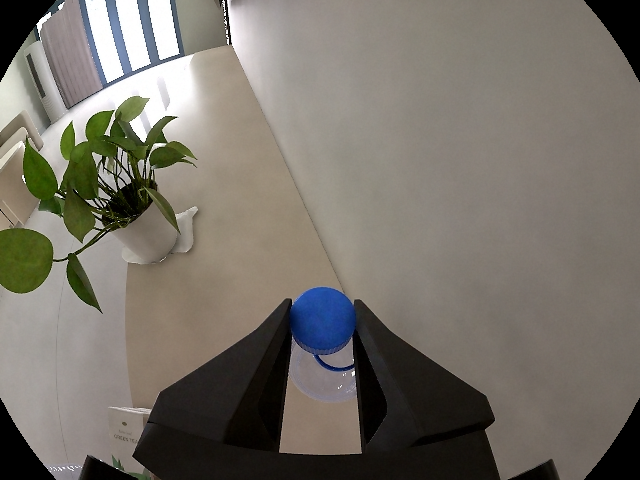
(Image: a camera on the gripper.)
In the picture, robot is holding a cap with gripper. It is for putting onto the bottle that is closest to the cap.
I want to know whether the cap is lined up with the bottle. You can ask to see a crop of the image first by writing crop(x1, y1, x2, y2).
crop(230, 220, 410, 400)
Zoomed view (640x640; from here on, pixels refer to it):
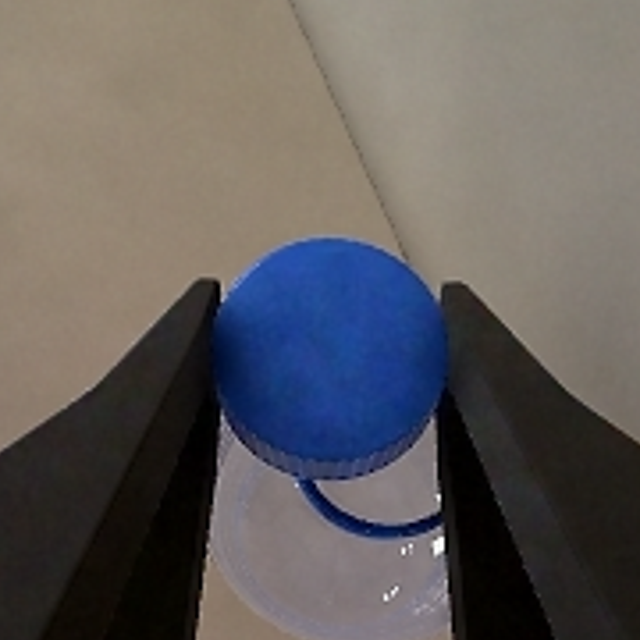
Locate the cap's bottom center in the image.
(328, 371)
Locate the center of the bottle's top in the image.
(398, 424)
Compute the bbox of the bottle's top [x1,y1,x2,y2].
[304, 337, 492, 516]
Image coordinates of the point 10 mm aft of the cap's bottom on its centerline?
(330, 349)
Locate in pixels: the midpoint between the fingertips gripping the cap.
(329, 315)
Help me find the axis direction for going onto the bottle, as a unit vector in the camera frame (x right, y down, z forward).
[-0.02, 0.58, 0.81]
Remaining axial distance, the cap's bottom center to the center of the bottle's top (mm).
Hard to tell from nearly end-on: roughly 0 to 14 mm. A look from the side would help.
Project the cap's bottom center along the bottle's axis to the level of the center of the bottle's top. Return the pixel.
(326, 383)
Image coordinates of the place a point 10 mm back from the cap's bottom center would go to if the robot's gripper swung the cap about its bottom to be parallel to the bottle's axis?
(331, 349)
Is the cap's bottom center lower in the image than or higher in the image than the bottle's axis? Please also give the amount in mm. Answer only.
higher, 5.9 mm
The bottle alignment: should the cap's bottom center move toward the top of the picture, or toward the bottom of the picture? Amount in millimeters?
down, 5.9 mm
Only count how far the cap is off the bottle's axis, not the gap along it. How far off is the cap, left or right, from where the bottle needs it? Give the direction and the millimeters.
9.7 mm left
